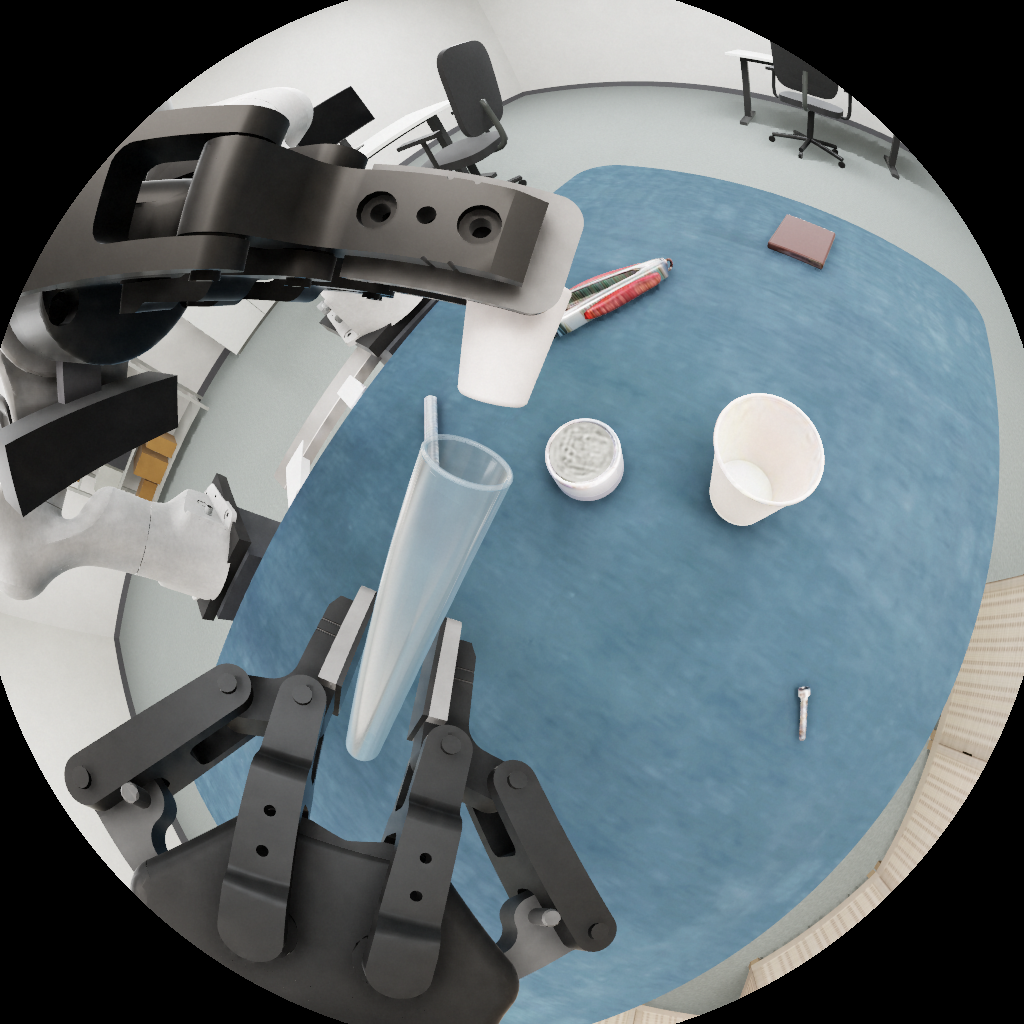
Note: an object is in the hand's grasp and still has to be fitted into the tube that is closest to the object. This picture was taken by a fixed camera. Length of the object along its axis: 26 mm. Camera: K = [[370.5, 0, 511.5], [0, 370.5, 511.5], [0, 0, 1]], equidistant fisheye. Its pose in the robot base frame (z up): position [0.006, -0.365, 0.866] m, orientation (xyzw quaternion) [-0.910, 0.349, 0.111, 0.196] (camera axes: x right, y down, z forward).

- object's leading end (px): [491, 397]
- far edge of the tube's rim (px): [475, 442]
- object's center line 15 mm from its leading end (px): [508, 329]
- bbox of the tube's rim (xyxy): [427, 436, 508, 483]
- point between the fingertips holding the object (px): [524, 264]
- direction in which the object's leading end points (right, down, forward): [-0.24, 0.86, 0.45]
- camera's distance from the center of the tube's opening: 8.0 cm
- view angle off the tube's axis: 64.7°
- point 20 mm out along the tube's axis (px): [506, 373]
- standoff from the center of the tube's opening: 12.9 mm
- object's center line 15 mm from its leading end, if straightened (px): [520, 333]
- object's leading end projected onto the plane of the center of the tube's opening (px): [470, 448]

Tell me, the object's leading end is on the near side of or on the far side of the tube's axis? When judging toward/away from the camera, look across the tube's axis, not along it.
far side

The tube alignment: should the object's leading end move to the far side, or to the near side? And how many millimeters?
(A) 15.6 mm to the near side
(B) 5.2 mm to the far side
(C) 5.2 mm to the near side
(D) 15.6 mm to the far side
C

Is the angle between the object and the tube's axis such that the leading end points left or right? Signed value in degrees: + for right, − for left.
10.0

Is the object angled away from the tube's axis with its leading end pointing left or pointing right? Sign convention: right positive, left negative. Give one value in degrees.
10.0

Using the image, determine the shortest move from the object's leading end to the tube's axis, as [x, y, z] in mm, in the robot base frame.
[-1.5, -4.0, 3.0]

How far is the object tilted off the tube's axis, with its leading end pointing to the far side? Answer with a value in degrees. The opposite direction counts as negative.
-4.7

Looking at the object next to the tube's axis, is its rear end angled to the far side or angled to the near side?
far side

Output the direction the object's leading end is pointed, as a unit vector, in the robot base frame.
[-0.79, -0.25, -0.56]

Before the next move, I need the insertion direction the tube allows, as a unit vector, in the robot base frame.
[-0.85, -0.07, -0.53]

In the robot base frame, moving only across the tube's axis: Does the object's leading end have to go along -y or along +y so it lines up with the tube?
-y
